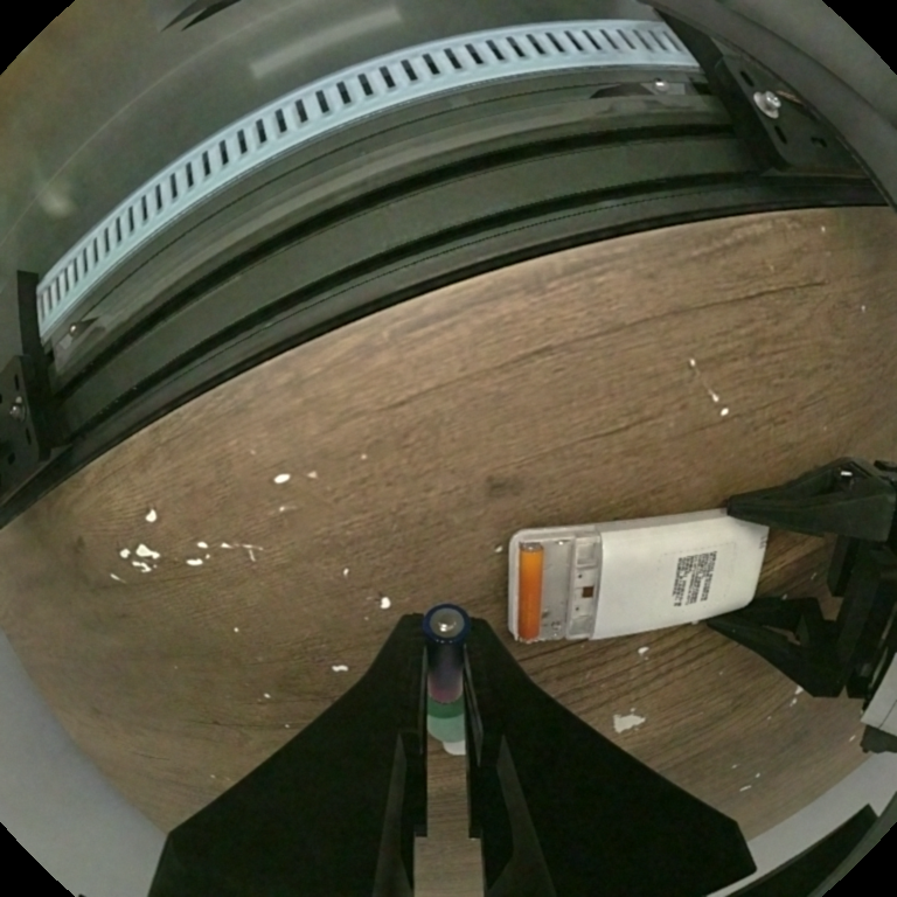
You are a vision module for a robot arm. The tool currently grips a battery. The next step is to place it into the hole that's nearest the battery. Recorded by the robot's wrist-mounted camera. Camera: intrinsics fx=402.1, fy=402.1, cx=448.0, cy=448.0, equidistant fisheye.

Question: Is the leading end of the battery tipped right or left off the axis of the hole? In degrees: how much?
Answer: left, 4.6°
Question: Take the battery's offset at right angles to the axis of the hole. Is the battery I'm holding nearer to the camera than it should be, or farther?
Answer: It's nearer than it should be.
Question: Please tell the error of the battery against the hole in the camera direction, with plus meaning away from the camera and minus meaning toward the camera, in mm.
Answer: -7.4 mm
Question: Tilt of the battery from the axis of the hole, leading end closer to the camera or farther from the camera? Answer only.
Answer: farther
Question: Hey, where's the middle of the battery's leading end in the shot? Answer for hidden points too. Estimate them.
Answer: (445, 688)
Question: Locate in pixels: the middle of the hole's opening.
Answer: (445, 688)
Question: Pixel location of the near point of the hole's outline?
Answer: (448, 703)
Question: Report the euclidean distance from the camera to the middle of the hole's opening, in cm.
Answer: 14.8 cm
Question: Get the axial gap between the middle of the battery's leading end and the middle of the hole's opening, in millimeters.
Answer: 19.2 mm
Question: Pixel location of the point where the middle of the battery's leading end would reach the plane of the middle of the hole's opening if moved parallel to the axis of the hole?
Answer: (450, 707)
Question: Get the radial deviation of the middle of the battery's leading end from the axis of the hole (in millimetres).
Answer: 7.4 mm
